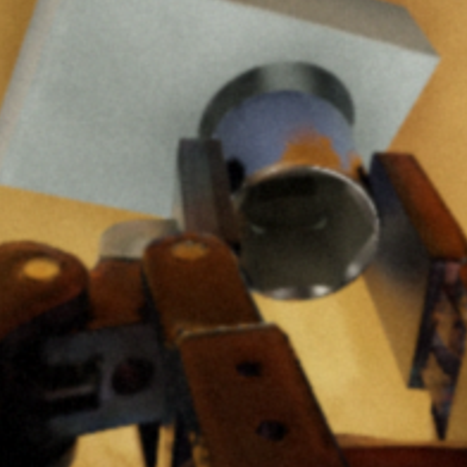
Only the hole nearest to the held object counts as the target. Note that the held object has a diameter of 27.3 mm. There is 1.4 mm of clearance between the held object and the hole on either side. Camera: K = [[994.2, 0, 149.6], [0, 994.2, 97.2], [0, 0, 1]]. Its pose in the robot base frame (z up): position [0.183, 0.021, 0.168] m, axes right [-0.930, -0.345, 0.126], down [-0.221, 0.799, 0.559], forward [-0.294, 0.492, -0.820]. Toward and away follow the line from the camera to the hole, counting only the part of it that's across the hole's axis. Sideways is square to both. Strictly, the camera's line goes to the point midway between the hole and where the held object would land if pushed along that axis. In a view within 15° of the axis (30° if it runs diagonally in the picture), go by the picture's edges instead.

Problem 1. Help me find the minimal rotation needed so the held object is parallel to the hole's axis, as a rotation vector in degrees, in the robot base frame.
[-4, -10, 0]
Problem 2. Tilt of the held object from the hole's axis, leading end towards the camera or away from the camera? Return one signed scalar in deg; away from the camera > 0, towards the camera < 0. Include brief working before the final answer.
If it were straight, the held object would be seen about 40° from end-on
It's seen about 31° from end-on
Its back end leans 40 - 31 = 9° towards the camera, so its leading end points away from the camera
=> 9
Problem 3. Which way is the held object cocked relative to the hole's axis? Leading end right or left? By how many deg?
5° right
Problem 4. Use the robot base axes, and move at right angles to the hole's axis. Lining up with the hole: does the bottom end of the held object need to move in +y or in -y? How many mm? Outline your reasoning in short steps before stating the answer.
Move right ≈ 0.8 mm, along [-0.75, -0.66, 0.00]
Move away from the camera ≈ -1.5 mm, along [-0.66, 0.75, 0.00]
y: 0.8 × -0.66 + -1.5 × 0.75 = -1.7 mm
=> 1.7 mm -y
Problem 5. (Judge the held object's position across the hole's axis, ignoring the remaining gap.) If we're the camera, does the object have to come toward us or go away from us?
toward us
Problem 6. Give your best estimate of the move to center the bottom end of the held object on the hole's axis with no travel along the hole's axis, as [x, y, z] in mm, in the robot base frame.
[0.3, -1.7, 0.0]
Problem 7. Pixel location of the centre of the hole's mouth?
(276, 128)
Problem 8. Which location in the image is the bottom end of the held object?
(280, 150)
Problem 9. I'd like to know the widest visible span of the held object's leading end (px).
144
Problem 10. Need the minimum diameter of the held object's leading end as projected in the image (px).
123
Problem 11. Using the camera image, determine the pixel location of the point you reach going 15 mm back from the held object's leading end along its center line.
(289, 194)
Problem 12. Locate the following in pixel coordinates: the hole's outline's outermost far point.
(298, 184)
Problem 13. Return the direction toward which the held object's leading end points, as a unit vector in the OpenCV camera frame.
[0.01, -0.46, 0.89]
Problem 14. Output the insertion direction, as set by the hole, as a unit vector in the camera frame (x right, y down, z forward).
[-0.13, -0.56, 0.82]
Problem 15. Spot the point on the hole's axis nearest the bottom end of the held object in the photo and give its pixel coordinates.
(282, 143)
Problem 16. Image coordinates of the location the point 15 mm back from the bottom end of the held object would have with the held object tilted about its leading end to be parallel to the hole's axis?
(300, 202)
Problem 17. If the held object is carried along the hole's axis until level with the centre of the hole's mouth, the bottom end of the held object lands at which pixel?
(274, 136)
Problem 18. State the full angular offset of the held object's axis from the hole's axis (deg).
11
